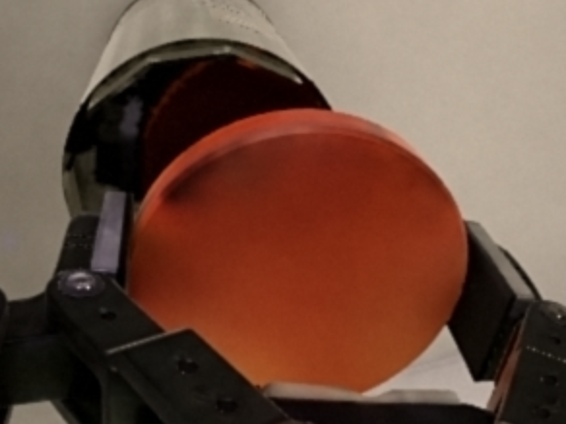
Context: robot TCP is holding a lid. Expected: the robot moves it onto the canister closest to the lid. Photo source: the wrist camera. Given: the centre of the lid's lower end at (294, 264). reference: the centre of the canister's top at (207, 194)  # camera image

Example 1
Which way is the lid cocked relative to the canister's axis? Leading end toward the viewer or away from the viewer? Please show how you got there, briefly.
If it were straight, the lid would be seen about 31° from end-on
It's seen about 36° from end-on
Its back end leans 36 - 31 = 5° away from the viewer, so its leading end points toward the viewer
Final answer: toward
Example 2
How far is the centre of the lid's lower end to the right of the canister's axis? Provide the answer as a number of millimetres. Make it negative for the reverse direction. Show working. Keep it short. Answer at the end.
Leading end at (294, 264), canister at (207, 194)
Gap along the axis ≈ 16.2 mm
Pushed straight on, it lands at (284, 231)
Its miss has a component of 68.7 px to the right
Scale that way ≈ 4.09 px/mm
Offset = 68.7 / 4.09 = 16.8 mm
Final answer: 16.8
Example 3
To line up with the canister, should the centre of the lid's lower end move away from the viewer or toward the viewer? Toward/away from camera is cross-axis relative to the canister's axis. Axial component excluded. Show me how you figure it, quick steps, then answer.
Leading end at (294, 264), canister at (207, 194)
Gap along the axis ≈ 16.2 mm
Pushed straight on, it lands at (284, 231)
Its miss has a component of 52.4 px away from the viewer
Scale that way ≈ 3.68 px/mm
Offset = 52.4 / 3.68 = 14.2 mm
Final answer: toward
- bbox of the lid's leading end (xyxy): [127, 109, 452, 383]
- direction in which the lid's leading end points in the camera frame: [0.05, -0.55, 0.84]
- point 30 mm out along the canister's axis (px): (212, 255)
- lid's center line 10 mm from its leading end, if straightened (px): (301, 287)
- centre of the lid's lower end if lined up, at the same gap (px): (209, 224)
